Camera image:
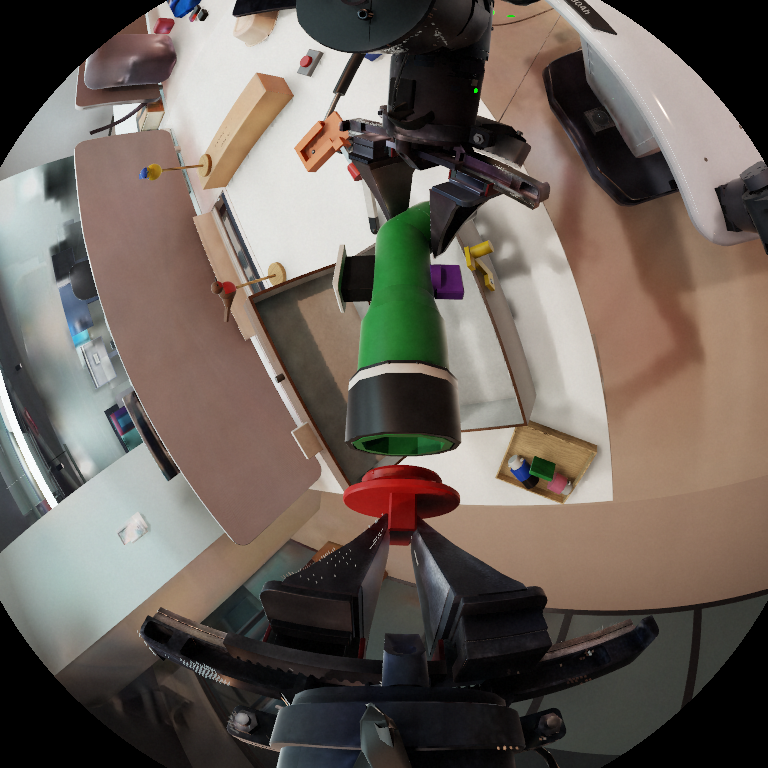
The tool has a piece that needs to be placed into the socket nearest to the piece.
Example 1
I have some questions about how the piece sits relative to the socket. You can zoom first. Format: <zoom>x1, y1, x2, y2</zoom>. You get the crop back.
<zoom>290, 420, 480, 610</zoom>
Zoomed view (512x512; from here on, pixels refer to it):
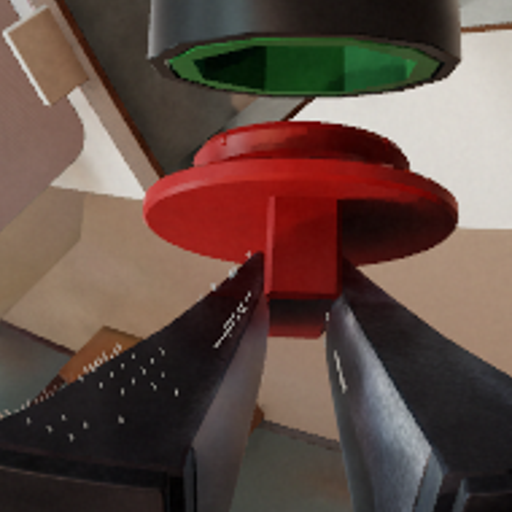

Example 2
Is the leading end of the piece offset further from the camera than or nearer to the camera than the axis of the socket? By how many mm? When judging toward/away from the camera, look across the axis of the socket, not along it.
Hard to tell from this view: probably between 7.0 mm nearer and 4.0 mm further. A closer look or another angle would help.

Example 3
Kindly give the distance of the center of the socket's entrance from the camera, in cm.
16.3 cm

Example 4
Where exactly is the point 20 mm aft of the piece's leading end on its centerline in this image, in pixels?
(299, 263)

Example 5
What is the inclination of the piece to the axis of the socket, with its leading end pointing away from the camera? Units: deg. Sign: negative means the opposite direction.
15.9

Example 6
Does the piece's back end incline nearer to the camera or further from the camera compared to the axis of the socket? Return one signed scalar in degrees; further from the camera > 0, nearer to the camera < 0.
-15.9

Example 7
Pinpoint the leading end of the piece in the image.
(302, 162)

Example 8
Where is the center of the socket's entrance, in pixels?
(304, 72)

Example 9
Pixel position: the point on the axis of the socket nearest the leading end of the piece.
(303, 163)

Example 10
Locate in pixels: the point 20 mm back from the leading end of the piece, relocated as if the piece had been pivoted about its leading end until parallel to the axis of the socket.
(300, 266)
